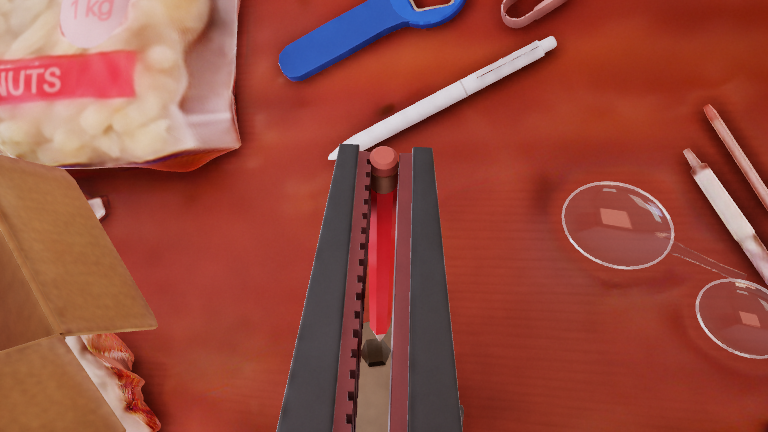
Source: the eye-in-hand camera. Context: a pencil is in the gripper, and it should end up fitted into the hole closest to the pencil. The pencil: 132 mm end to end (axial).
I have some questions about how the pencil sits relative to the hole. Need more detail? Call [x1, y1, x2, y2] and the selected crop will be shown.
[320, 290, 420, 390]
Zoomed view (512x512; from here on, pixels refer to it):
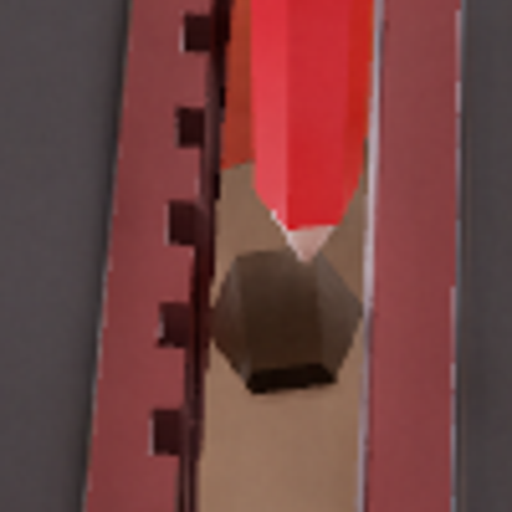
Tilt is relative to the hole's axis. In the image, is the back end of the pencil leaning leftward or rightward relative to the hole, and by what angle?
Rightward, 2°
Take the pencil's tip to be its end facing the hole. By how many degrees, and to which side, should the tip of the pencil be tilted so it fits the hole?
2° to the right
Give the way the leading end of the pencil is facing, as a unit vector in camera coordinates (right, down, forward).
[-0.01, 0.49, 0.87]
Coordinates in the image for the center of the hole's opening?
(284, 319)
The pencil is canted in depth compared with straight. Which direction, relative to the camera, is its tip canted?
Toward the camera
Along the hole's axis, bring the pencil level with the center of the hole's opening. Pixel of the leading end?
(307, 277)
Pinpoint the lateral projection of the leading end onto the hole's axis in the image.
(282, 303)
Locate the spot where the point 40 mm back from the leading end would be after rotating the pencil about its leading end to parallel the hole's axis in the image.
(295, 101)
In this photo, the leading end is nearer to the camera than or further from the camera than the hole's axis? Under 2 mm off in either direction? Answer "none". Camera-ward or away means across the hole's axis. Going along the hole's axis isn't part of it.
further
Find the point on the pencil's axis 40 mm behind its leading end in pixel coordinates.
(310, 73)
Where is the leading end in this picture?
(306, 261)
